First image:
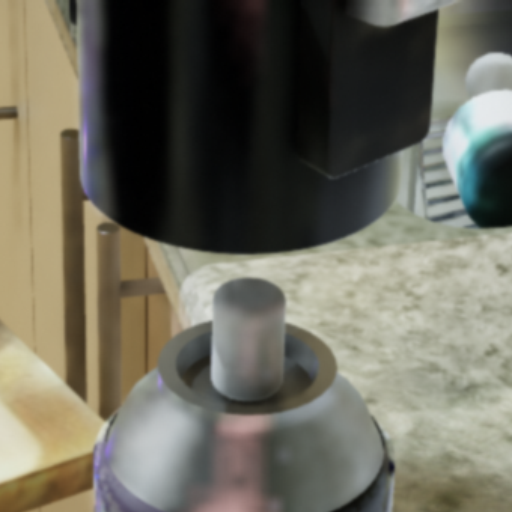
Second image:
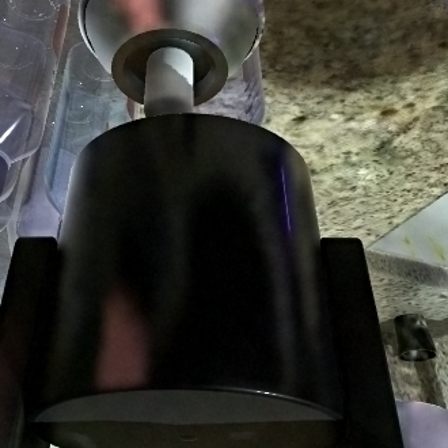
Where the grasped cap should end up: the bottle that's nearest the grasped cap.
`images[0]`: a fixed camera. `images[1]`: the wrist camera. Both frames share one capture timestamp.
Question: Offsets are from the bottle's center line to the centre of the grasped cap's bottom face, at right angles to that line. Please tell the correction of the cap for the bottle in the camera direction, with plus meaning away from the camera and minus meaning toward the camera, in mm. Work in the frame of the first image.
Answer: -4.8 mm

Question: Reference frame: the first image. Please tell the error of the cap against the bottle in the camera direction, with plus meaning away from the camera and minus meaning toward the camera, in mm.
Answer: +4.8 mm

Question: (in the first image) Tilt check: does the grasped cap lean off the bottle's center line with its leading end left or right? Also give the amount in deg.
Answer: 0 degrees

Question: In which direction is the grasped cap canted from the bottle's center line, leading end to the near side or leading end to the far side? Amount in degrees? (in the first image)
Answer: Far side, 1 degree

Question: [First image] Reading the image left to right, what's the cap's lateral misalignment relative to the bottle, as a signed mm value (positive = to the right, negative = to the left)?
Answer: -1.8 mm
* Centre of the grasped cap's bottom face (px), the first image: (241, 172)
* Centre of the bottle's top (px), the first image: (249, 292)
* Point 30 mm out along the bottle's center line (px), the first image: (253, 129)
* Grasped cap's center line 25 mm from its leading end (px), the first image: (244, 31)
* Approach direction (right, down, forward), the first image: [-0.06, 0.85, 0.52]
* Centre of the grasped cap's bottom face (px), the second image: (189, 189)
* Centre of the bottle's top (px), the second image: (168, 114)
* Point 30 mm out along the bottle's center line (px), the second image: (165, 229)
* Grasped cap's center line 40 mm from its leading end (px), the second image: (188, 393)
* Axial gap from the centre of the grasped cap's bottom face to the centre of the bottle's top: 19.7 mm
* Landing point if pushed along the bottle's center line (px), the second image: (189, 118)
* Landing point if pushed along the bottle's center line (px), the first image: (238, 277)
